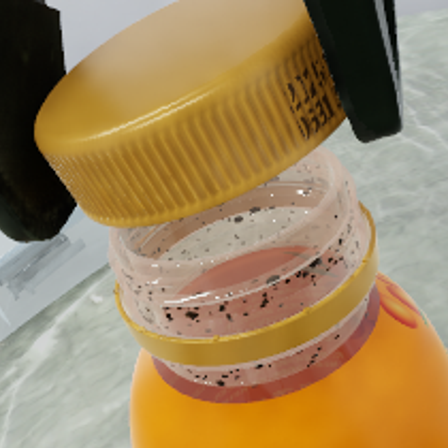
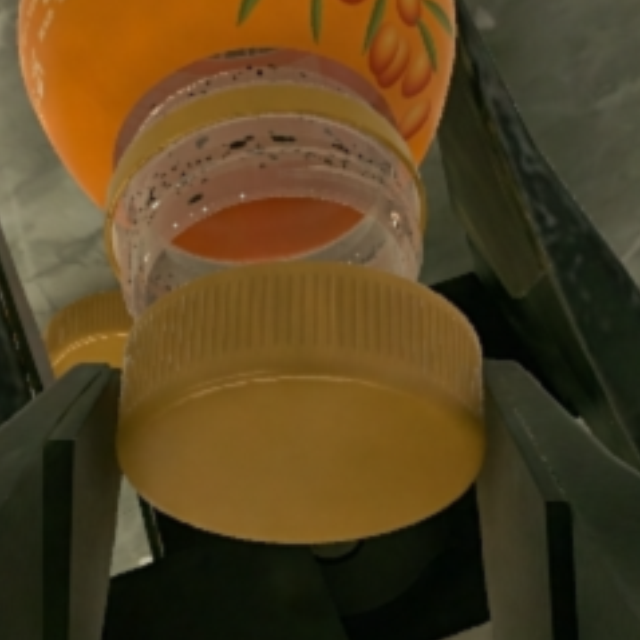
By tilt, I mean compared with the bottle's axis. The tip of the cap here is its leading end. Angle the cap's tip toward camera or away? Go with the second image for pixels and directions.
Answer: away

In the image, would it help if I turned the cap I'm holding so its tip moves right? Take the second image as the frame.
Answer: No

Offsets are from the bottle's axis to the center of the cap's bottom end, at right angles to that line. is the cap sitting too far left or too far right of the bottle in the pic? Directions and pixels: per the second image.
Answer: too far right
